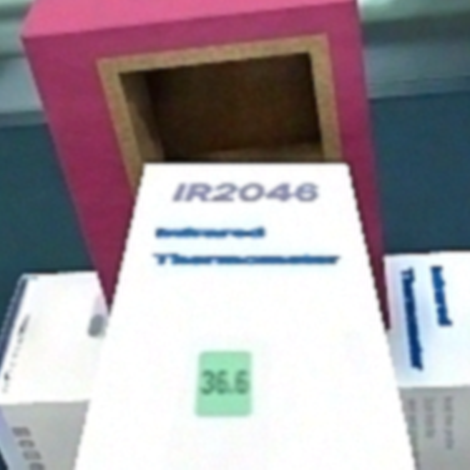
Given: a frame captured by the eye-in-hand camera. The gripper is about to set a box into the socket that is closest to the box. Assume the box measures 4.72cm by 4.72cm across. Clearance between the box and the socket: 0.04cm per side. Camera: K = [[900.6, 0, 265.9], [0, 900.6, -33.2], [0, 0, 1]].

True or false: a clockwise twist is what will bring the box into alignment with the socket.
False
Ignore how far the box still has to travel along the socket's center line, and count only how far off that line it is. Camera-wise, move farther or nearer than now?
Nearer
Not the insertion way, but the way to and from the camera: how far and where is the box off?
13.5 mm too far from the camera
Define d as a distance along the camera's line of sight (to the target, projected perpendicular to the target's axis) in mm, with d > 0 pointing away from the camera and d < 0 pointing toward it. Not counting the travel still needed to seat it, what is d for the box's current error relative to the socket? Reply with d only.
13.5
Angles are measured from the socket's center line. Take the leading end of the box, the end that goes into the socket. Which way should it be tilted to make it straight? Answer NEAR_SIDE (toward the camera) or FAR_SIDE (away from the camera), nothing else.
NEAR_SIDE
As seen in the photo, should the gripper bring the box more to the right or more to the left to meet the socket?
It should bring it more to the left.
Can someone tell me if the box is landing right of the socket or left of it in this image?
It's landing right of it.
